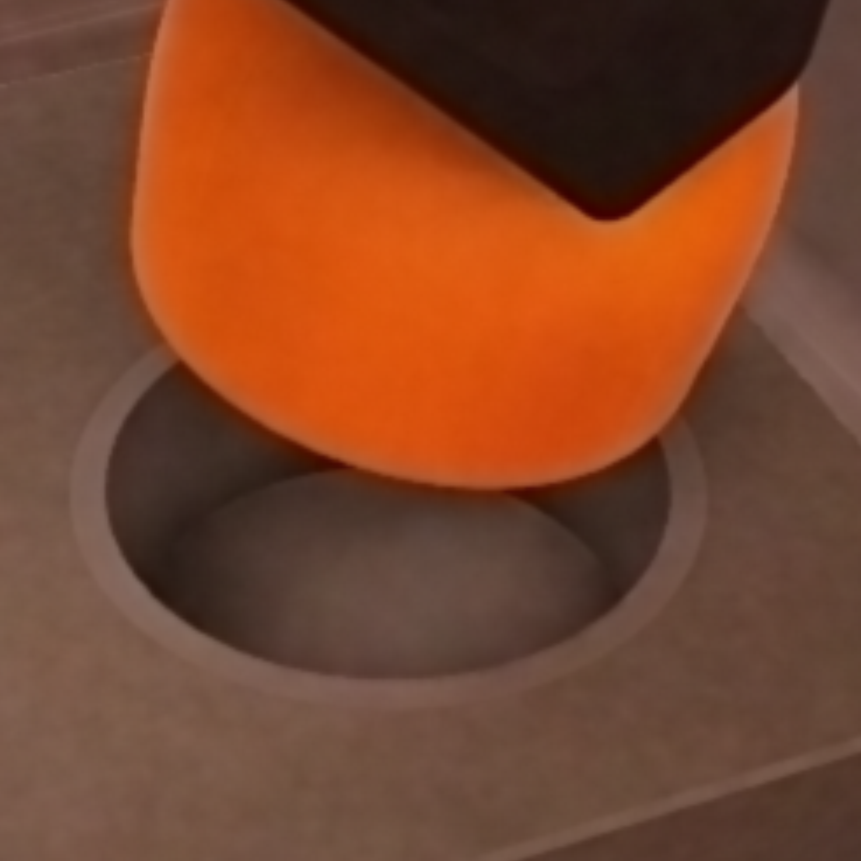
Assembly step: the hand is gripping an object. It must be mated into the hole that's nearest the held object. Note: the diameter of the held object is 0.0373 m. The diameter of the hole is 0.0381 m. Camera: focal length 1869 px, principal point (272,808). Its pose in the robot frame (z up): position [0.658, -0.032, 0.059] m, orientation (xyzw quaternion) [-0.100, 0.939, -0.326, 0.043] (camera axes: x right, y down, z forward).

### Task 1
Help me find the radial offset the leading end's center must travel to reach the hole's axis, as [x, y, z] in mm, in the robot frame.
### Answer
[1.0, 4.3, 0.0]

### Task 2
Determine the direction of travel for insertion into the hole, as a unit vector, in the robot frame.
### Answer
[0.00, 0.00, -1.00]

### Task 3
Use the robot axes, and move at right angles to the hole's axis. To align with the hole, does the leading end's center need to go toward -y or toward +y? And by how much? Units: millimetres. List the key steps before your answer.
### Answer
Move to the right ≈ -1.6 mm, along [-0.99, -0.14, 0.00]
Move away from the viewer ≈ -4.1 mm, along [0.14, -0.99, 0.00]
y: -1.6 × -0.14 + -4.1 × -0.99 = 4.3 mm
Answer: 4.3 mm +y

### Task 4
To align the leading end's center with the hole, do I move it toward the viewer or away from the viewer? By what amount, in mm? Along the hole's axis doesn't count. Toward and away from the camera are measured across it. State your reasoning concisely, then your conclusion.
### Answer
Leading end at (419,278), hole at (385,471)
Gap along the axis ≈ 12.6 mm
Pushed straight in, it lands at (411,432)
Its miss has a component of 40.0 px away from the viewer
Scale that way ≈ 9.76 px/mm
Offset = 40.0 / 9.76 = 4.1 mm
Answer: 4.1 mm toward

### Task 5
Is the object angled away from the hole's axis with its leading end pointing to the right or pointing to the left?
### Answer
Left

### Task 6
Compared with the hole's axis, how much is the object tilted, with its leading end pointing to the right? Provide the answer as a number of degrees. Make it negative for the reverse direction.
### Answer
-11

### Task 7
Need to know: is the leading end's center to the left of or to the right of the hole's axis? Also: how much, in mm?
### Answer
1.6 mm right

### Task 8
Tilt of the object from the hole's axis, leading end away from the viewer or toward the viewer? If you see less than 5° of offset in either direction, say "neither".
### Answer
neither
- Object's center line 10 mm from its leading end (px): (459,146)
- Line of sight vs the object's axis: 52°
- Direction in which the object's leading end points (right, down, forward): [-0.17, 0.55, 0.82]
